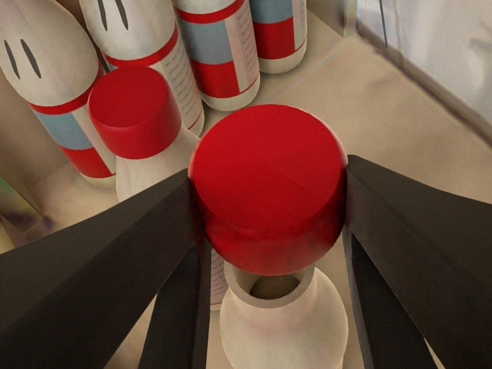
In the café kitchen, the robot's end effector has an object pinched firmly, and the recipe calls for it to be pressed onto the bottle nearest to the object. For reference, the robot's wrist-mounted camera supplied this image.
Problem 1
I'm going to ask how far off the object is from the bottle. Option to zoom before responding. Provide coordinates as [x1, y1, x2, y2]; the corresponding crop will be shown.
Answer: [150, 90, 420, 360]
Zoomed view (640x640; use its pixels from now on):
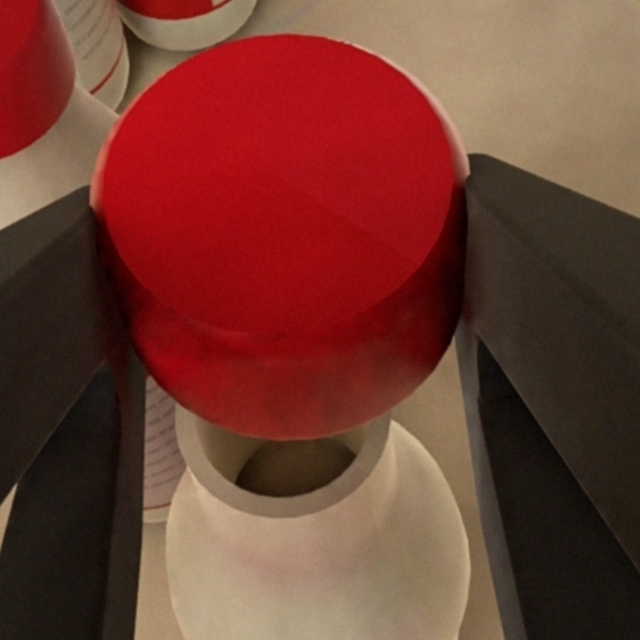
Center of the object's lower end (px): (291, 276)
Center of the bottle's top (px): (282, 411)
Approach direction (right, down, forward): [0.12, 0.48, 0.87]
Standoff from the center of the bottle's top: 35 mm
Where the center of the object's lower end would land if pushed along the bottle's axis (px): (319, 439)
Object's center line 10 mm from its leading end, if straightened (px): (279, 209)
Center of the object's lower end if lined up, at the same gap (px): (242, 243)
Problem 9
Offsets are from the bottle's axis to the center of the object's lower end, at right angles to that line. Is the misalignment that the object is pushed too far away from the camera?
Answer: No
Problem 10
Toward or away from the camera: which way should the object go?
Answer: Away from the camera
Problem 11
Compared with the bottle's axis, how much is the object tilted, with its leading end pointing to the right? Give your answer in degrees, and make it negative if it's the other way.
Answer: -0.6
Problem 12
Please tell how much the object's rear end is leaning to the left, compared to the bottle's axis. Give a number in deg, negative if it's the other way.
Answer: -0.6
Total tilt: 0.6°
